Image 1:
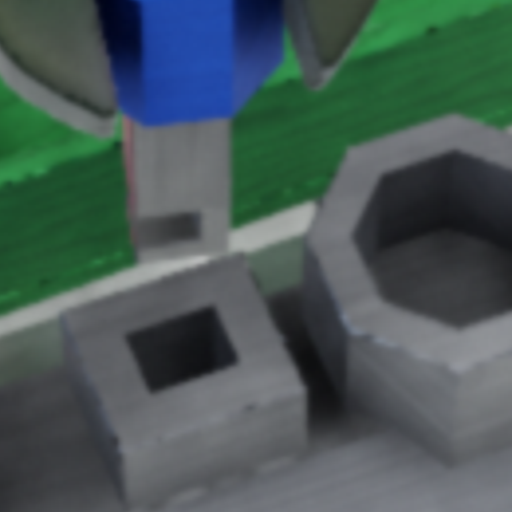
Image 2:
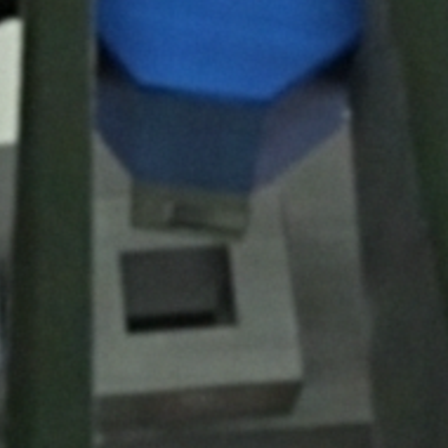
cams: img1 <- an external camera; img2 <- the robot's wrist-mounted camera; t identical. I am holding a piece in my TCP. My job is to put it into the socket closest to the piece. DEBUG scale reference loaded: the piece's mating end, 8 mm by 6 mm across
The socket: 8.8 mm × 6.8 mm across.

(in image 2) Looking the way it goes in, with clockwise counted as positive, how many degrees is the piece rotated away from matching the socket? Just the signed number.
+13
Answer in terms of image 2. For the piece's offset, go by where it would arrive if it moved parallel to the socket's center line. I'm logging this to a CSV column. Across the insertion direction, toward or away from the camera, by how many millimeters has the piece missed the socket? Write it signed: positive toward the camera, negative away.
-0.7
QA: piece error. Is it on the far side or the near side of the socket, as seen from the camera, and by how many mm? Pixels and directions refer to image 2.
Far side, 0.7 mm
